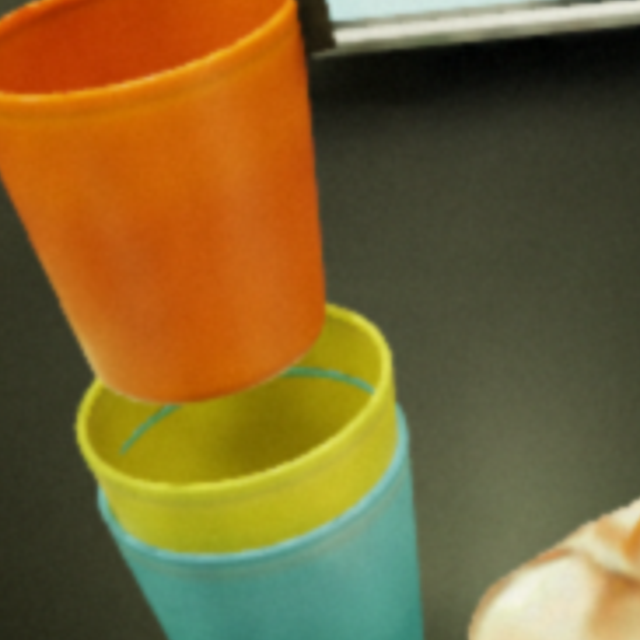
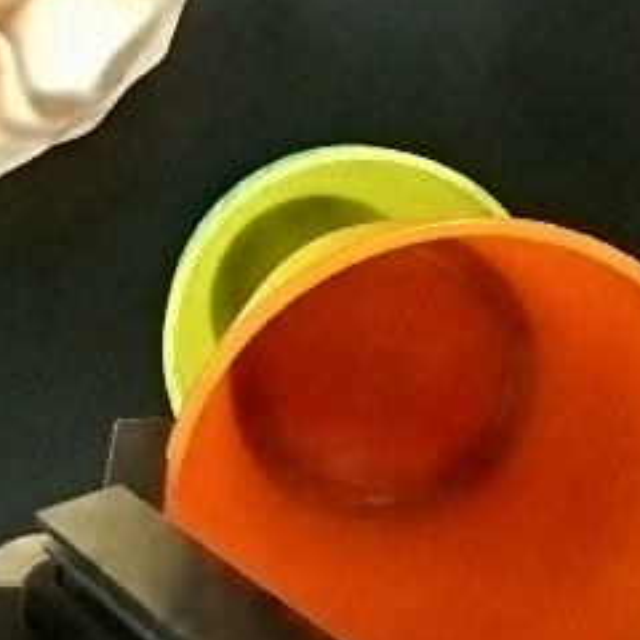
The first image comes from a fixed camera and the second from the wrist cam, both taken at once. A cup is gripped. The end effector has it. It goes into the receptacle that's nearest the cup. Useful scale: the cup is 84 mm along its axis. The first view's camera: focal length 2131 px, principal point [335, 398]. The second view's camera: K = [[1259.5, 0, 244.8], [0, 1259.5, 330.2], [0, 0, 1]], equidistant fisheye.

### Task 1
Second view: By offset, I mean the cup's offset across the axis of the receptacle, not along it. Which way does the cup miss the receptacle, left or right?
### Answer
right
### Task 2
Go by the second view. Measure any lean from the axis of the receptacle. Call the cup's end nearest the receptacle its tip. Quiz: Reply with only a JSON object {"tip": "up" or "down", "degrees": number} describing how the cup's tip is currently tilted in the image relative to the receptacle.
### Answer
{"tip": "up", "degrees": 5}
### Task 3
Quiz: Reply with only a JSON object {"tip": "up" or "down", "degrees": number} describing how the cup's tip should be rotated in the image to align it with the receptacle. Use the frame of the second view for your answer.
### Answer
{"tip": "down", "degrees": 5}
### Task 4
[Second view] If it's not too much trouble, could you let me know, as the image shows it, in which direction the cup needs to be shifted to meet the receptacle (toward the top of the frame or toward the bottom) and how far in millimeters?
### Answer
Toward the top of the frame, 2.9 mm
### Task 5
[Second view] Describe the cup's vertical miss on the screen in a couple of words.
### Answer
Too far down
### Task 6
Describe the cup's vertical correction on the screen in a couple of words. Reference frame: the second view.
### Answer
Move it up
